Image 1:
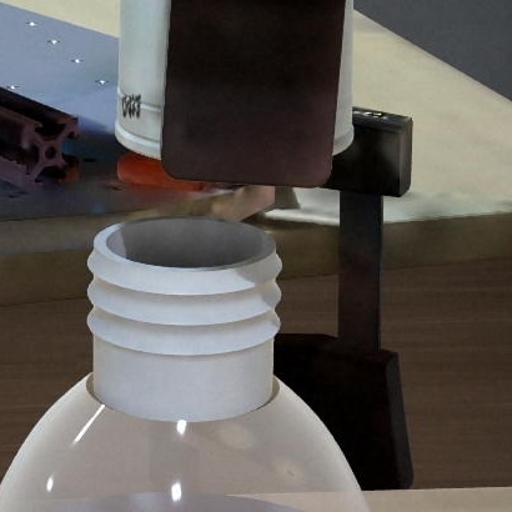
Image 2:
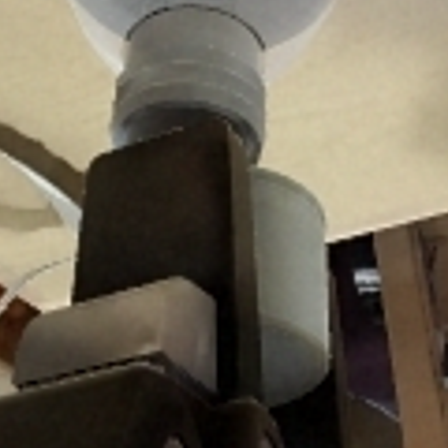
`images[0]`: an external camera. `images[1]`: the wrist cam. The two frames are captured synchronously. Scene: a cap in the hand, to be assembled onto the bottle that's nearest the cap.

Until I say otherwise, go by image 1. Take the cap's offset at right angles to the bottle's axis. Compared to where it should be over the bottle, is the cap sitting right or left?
right
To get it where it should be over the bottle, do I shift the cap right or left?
left
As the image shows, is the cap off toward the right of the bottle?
Yes
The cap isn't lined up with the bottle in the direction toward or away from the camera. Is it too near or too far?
Too near
